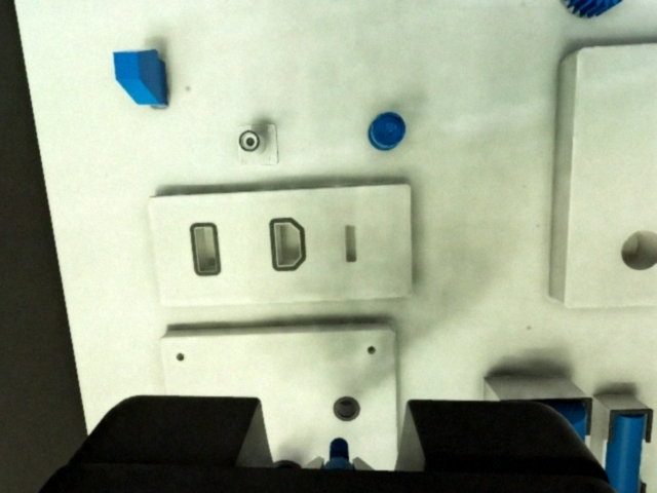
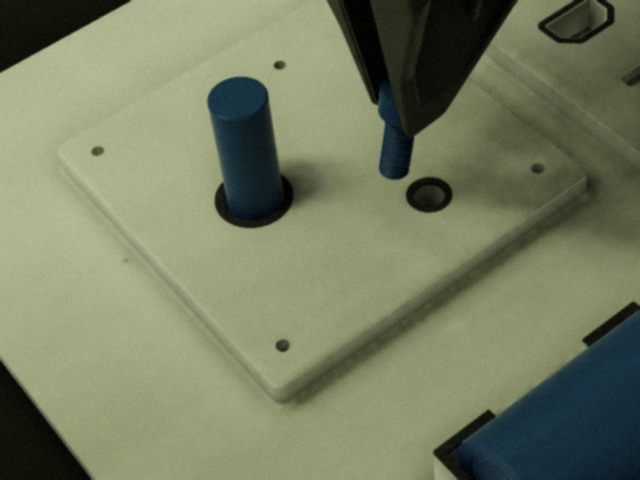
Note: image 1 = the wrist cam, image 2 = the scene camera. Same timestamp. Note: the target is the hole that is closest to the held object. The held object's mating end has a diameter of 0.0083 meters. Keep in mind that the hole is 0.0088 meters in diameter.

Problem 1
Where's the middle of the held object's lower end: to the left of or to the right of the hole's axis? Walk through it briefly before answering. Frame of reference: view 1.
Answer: Leading end at [339, 446], hole at [346, 409]
Gap along the axis ≈ 13.9 mm
Pushed straight in, it lands at [339, 426]
Its miss has a component of 7.5 px to the left
Scale that way ≈ 2.09 px/mm
Offset = 7.5 / 2.09 = 3.6 mm
Answer: Left
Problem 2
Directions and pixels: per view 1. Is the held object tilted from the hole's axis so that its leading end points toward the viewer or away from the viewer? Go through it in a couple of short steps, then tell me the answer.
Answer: If it were straight, the held object would be seen about 37° from end-on
It's seen about 27° from end-on
Its tail end leans 37 - 27 = 10° toward the viewer, so its leading end points away from the viewer
Answer: Away
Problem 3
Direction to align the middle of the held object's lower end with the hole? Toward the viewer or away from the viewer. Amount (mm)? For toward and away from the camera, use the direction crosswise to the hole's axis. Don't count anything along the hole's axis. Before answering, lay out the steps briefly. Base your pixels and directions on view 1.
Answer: View 1: leading end at [339, 446], hole at [346, 409]
View 2: leading end at [393, 169], hole at [429, 194]
Let g be the gap along the axis, d the offset away from view 1's camera, and s the offset to the right in view 1
s ≈ -3.6 mm
In view 1 it looks 15.1 mm out along the axis: 0.54 g + 0.84 d + 0.01 s = 15.1
In view 2 it looks 6.9 mm out along the axis: 0.65 g - 0.47 d - 0.61 s = 6.9
Solving: g = 13.8 mm, d = 9.1 mm
Answer: Toward, 9.1 mm
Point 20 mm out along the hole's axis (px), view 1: [347, 437]
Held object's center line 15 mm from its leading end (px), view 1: [338, 465]
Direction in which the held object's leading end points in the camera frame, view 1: [0.04, 0.02, 1.00]
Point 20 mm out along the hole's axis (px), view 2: [428, 146]
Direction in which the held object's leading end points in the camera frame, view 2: [-0.06, 0.70, 0.71]
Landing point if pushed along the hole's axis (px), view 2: [395, 202]
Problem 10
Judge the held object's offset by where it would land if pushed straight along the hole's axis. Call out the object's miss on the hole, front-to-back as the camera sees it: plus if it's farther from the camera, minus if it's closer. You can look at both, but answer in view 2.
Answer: -2.5 mm
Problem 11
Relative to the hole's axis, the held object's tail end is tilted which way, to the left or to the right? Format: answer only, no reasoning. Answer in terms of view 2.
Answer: Right
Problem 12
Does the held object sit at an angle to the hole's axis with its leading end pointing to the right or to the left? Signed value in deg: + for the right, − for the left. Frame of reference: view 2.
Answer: -8
